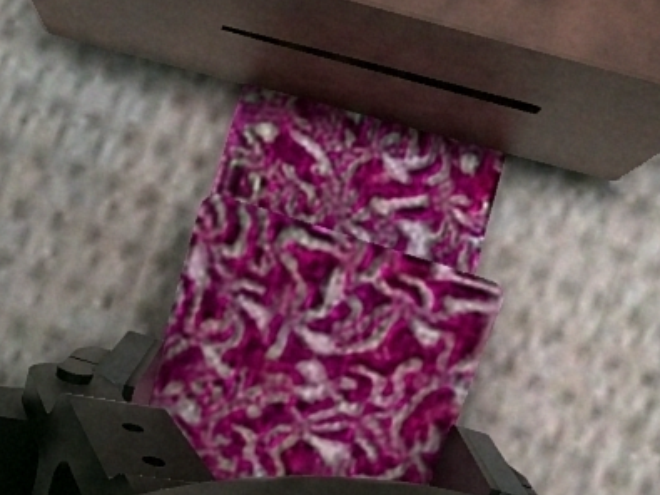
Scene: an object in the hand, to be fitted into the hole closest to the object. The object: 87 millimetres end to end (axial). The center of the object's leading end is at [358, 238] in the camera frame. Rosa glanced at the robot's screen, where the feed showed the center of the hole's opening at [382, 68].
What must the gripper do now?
Swing the object's back end 4° right and 17° closer to the camera, pivoting on its leading end. Shift the object 2.8 mm left. Then slide it straight in.
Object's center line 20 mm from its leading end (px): [324, 343]
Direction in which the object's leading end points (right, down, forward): [0.30, -0.93, -0.22]

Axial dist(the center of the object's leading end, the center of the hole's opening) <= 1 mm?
No
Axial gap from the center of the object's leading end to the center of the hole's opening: 31.2 mm
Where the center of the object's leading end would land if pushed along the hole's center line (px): [397, 72]
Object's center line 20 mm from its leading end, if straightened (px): [332, 347]
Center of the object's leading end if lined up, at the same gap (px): [342, 234]
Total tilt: 17°
